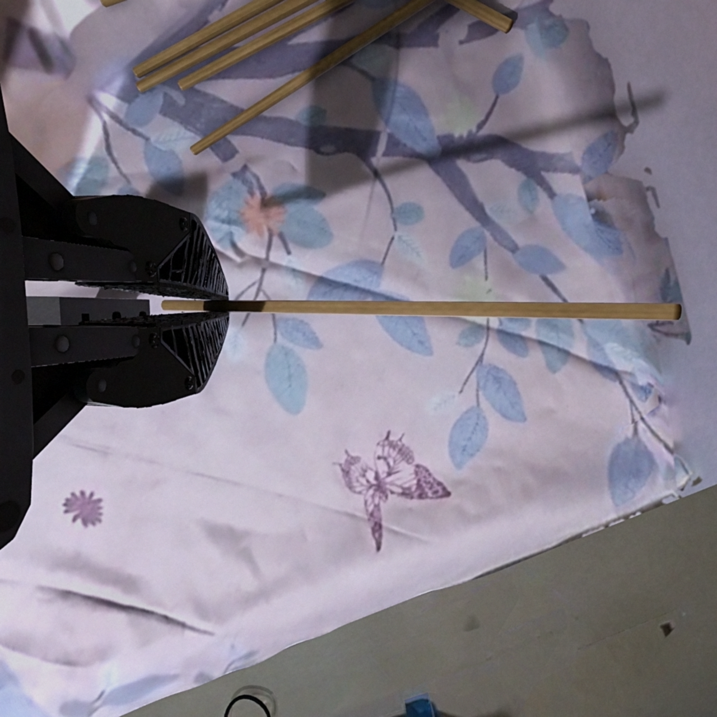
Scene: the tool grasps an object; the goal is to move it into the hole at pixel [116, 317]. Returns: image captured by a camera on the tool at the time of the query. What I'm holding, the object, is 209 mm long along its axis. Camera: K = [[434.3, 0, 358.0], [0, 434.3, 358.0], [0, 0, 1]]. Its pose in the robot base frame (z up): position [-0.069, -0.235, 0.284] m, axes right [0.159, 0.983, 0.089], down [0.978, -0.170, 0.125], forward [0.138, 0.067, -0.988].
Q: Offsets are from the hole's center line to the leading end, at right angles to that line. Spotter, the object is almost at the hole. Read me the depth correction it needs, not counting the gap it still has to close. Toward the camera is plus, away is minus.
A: -6.5 mm
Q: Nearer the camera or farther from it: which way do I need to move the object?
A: Farther from it.
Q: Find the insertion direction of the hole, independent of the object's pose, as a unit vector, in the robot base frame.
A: [-0.17, -0.95, -0.27]
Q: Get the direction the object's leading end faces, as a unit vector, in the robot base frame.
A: [-0.16, -0.92, -0.36]
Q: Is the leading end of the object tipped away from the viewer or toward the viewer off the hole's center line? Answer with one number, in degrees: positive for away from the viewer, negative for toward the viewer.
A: 5
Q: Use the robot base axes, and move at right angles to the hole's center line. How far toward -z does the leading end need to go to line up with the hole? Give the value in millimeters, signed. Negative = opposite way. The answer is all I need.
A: 6.1
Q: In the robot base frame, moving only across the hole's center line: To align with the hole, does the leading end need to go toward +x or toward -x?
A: +x
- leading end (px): (163, 305)
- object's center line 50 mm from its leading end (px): (258, 306)
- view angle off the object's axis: 50°
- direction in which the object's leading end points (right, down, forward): [-0.96, -0.04, 0.27]
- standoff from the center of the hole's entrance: 30.9 mm
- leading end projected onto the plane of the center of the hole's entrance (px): (106, 304)
